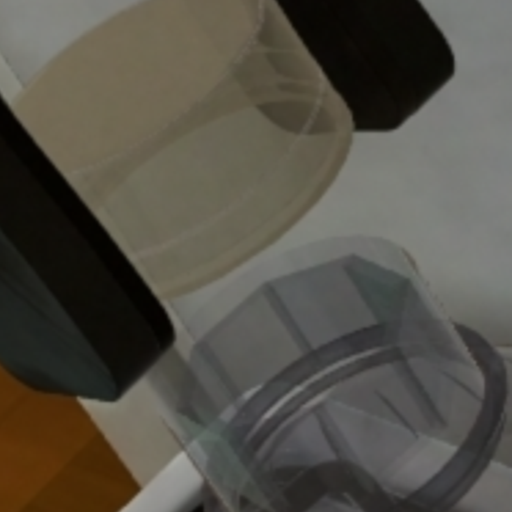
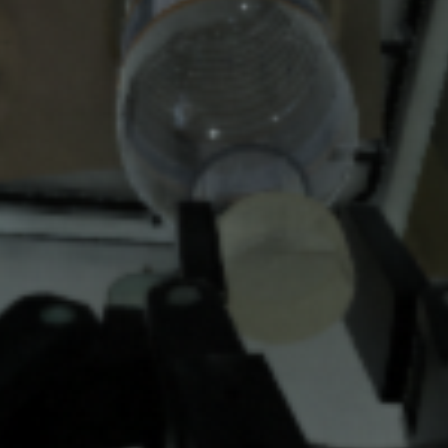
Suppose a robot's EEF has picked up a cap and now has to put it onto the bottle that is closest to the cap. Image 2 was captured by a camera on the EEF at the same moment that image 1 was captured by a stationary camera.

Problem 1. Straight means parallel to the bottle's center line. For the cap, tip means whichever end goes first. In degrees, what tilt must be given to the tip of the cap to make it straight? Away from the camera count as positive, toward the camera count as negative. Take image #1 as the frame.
+2°
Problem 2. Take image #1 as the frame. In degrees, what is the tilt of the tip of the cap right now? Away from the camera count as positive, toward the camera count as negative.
-2°
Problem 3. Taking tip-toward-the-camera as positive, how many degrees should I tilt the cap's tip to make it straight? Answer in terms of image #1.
-2 degrees
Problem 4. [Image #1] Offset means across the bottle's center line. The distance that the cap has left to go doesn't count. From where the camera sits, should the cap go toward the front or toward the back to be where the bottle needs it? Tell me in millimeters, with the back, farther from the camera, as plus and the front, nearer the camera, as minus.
-4.8 mm
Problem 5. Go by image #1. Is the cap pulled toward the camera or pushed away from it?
pushed
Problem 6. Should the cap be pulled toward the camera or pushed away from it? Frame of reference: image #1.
pulled
